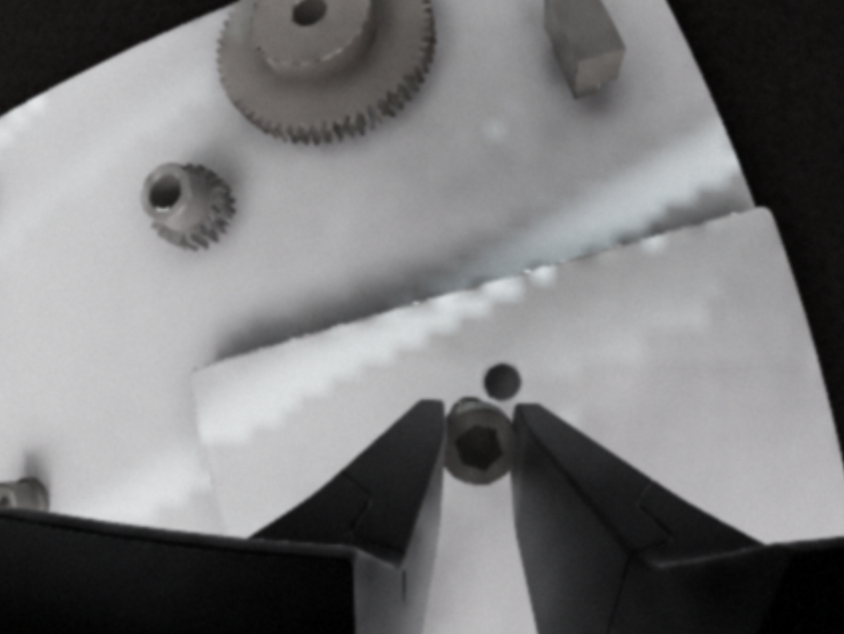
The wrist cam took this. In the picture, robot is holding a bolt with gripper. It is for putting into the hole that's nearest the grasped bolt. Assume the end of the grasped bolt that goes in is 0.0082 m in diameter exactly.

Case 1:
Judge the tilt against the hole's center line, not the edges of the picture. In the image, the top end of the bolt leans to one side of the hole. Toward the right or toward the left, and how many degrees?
Toward the right, 7°

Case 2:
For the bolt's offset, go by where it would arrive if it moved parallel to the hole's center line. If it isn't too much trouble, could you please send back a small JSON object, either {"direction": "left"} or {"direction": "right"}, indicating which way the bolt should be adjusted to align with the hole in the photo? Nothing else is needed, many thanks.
{"direction": "right"}

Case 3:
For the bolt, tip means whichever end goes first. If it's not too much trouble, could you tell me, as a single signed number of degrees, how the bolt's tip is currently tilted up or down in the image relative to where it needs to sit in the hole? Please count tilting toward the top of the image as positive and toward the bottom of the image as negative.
+9°

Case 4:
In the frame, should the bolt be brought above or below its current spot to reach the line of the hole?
Above
